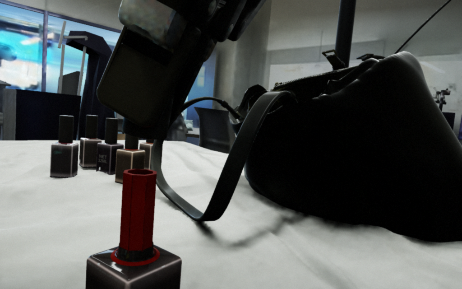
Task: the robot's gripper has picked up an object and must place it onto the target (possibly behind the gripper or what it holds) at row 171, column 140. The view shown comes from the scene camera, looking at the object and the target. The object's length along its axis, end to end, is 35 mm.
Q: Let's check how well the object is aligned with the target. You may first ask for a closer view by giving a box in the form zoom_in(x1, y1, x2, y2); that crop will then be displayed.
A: zoom_in(90, 80, 190, 180)
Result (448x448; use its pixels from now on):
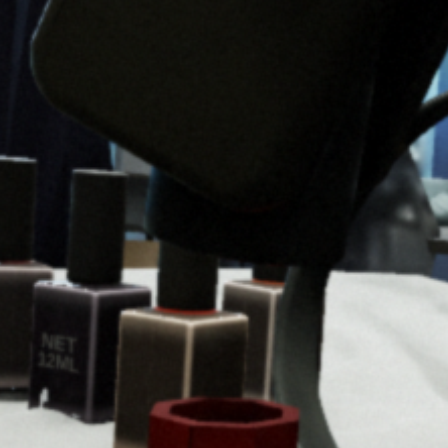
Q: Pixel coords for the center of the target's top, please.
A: x=226, y=410
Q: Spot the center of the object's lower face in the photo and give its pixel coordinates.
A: x=245, y=243
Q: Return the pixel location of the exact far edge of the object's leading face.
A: x=246, y=226
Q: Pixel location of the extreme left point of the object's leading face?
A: x=142, y=227
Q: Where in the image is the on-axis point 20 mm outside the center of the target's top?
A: x=241, y=173
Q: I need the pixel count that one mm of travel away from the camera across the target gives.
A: 2.3
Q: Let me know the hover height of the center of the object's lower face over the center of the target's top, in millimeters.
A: 13.9 mm
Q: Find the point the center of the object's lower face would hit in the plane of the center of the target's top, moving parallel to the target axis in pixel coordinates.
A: x=234, y=402
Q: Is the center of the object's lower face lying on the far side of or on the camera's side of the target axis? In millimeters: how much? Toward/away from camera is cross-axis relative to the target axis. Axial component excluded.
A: Far side, 3.9 mm
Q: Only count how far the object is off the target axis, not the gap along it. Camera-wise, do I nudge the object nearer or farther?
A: nearer
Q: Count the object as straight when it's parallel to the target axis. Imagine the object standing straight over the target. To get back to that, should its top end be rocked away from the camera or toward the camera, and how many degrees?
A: Away from the camera, 6 degrees.
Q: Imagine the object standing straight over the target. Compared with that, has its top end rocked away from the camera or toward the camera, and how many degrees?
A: Toward the camera, 6 degrees.
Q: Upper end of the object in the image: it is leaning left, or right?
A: right
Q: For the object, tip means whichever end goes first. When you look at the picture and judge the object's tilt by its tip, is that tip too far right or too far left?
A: The tip is too far left.
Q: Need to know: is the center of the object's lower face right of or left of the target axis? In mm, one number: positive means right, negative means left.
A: 0.6
